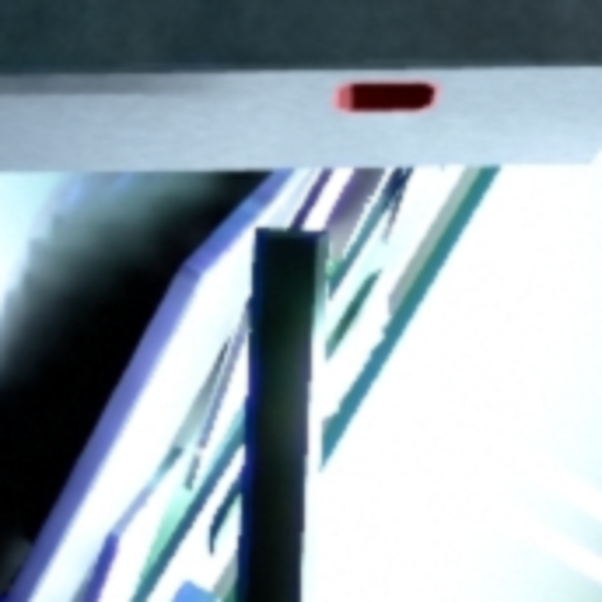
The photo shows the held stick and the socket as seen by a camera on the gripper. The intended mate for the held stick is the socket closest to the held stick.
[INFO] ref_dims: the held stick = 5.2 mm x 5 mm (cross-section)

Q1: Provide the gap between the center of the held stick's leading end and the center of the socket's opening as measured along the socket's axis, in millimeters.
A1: 11.1 mm
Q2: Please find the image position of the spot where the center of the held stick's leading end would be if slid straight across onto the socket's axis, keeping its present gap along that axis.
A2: (389, 245)
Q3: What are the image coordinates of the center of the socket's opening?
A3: (386, 97)
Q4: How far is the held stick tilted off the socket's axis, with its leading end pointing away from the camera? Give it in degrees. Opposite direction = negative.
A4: 0
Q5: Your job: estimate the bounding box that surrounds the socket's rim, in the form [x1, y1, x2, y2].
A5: [338, 82, 435, 111]
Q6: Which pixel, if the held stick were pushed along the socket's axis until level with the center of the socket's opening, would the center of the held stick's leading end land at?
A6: (290, 81)
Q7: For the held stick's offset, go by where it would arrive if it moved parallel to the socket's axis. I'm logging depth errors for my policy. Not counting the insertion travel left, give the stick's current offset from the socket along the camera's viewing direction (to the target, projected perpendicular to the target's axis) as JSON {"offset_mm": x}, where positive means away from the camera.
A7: {"offset_mm": -4.3}
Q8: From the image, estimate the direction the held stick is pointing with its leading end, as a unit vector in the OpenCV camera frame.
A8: [0.05, -0.99, 0.14]
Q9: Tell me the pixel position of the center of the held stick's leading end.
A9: (292, 234)
